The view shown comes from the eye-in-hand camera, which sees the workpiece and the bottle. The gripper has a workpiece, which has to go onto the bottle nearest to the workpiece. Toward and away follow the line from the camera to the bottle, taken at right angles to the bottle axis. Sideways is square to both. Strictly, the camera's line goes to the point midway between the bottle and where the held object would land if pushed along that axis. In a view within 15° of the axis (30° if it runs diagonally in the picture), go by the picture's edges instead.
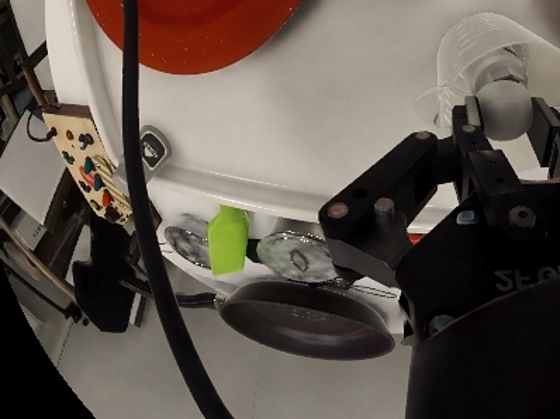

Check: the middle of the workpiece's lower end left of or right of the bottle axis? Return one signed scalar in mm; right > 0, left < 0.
-4.8
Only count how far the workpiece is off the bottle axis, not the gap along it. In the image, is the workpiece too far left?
Yes
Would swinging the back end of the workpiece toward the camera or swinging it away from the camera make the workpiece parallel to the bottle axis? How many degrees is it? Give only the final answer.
toward, 5°
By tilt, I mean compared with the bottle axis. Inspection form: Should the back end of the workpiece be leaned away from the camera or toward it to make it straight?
The back end should be leaned 5° toward the camera.
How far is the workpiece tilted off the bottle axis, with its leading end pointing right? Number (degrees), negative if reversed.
11
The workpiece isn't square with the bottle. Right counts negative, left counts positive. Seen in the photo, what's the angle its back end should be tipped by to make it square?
-11°
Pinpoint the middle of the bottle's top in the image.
[507, 96]
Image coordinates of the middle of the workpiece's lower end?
[502, 104]
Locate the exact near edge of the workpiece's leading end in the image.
[489, 83]
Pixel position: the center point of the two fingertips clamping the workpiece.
[501, 113]
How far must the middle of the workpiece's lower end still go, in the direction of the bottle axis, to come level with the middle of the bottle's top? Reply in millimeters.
6.2 mm
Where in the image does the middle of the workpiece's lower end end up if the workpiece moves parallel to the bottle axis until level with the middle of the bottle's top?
[499, 98]
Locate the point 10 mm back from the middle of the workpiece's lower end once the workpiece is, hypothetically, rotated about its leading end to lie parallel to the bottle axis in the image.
[507, 114]
